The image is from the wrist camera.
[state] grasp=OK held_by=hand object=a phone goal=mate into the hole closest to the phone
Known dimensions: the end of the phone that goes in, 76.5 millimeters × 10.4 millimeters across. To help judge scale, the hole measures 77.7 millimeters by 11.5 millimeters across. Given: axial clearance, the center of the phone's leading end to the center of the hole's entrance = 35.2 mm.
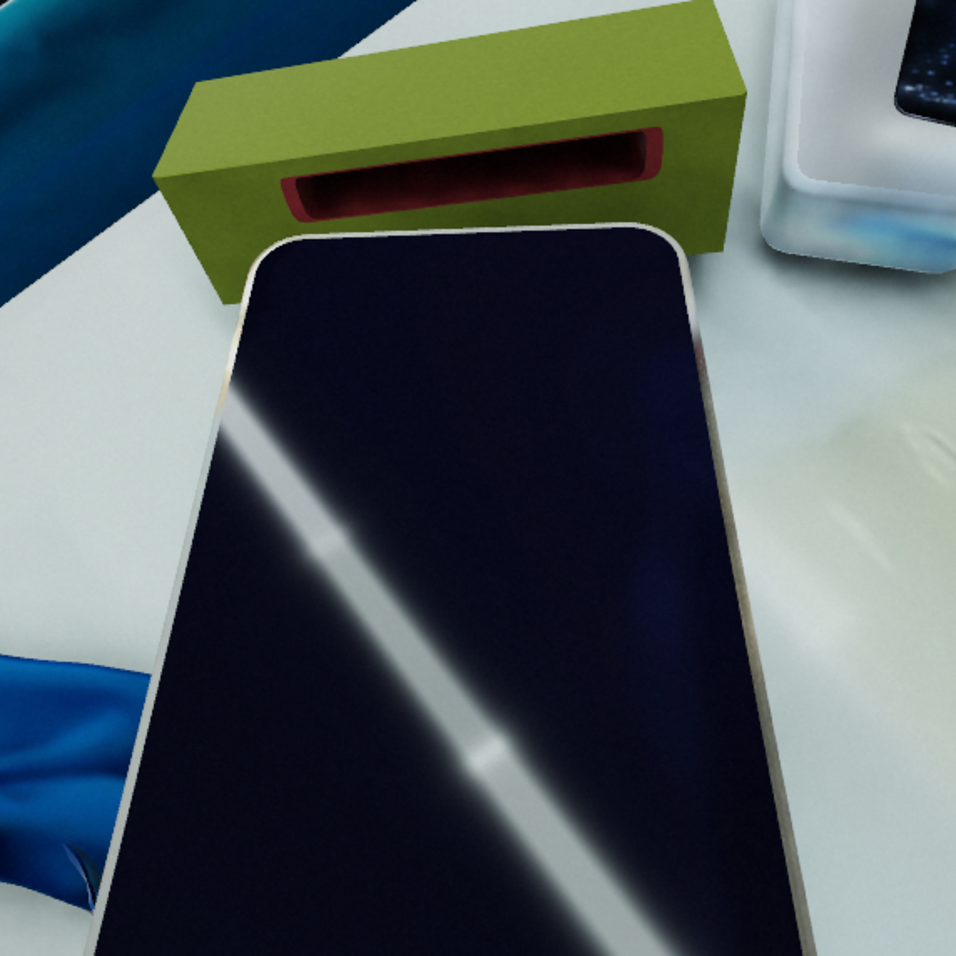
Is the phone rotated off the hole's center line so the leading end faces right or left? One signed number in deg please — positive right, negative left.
0
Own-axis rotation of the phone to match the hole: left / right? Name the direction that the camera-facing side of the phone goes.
left
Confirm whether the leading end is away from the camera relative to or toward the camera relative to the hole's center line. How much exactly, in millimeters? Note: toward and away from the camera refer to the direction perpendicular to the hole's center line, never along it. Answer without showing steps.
toward, 9.9 mm
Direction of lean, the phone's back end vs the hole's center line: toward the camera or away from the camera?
away
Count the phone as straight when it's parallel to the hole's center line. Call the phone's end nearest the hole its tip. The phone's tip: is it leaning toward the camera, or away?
toward
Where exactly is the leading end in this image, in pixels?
[463, 245]
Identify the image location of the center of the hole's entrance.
[466, 178]
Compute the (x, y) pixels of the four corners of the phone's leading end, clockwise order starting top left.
[279, 231], [653, 217], [645, 259], [293, 270]
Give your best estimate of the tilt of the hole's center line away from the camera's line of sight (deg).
34 degrees
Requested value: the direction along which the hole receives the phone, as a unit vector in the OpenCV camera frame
[0.05, -0.80, 0.59]
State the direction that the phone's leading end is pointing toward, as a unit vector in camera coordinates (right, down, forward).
[0.05, -0.85, 0.52]
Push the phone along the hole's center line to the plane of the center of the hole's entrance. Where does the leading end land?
[468, 137]
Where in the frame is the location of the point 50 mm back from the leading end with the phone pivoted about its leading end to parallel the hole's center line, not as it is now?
[453, 471]
